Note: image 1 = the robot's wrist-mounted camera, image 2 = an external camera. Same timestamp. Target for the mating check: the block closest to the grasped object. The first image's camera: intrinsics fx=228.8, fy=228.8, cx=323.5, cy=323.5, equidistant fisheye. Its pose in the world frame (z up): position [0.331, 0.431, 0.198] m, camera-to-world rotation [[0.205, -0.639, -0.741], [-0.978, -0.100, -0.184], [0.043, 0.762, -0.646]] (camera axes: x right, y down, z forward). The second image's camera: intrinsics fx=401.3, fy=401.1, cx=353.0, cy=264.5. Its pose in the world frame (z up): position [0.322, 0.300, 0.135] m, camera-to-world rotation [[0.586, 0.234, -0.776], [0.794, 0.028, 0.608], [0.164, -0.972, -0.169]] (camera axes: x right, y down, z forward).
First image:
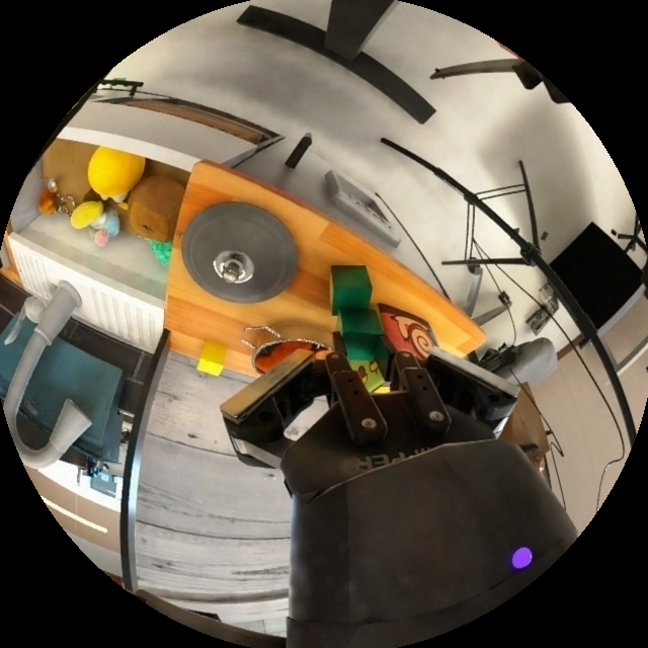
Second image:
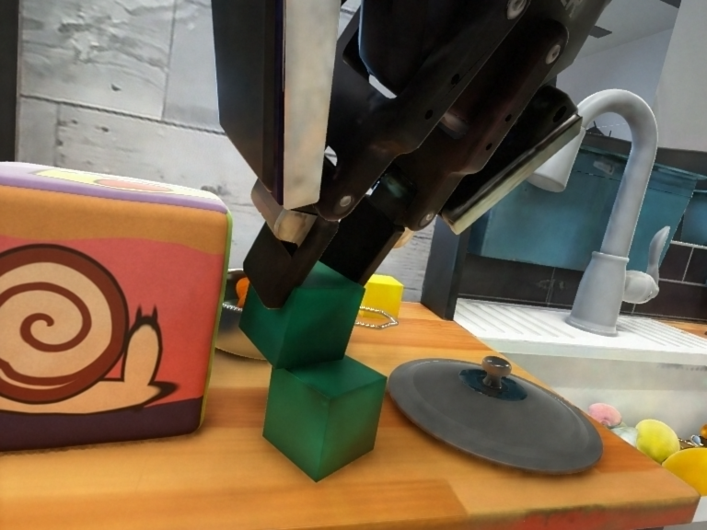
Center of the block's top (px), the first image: (351, 302)
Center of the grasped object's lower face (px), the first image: (354, 321)
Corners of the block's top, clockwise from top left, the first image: (332, 288), (373, 288), (367, 315), (331, 316)
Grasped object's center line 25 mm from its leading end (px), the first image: (358, 343)
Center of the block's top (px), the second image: (330, 368)
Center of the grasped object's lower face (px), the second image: (290, 343)
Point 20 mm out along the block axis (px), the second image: (339, 314)
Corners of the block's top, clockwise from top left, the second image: (271, 360), (331, 346), (388, 376), (330, 398)
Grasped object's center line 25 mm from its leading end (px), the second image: (307, 282)
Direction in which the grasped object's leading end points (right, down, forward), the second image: [-0.29, 0.92, 0.25]
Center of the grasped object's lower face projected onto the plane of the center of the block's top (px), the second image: (289, 351)
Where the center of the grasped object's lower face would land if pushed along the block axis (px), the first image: (353, 318)
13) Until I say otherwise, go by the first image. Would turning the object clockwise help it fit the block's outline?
No.
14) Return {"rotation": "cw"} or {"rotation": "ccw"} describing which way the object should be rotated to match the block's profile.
{"rotation": "ccw"}
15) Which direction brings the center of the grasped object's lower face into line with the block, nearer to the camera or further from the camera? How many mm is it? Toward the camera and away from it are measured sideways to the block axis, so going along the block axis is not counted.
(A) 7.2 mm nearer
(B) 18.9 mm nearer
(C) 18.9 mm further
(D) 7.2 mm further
B
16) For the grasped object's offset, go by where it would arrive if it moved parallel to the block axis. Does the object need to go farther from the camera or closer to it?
Closer to the camera, by 18.9 mm.
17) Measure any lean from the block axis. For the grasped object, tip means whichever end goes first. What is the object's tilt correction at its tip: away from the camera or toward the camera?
The tip needs 9° toward the camera.
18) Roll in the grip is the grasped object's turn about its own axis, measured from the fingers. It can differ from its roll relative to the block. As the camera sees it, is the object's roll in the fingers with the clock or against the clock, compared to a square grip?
with the clock
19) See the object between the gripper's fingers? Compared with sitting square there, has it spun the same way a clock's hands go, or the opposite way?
It has spun the same way as a clock's hands, by 6°.
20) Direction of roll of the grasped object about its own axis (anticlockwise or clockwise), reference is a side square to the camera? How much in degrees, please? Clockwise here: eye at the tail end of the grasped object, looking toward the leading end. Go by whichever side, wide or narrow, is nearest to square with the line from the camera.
Clockwise, 20°
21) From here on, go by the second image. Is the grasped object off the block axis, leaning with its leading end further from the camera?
Yes
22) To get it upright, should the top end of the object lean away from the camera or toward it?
away
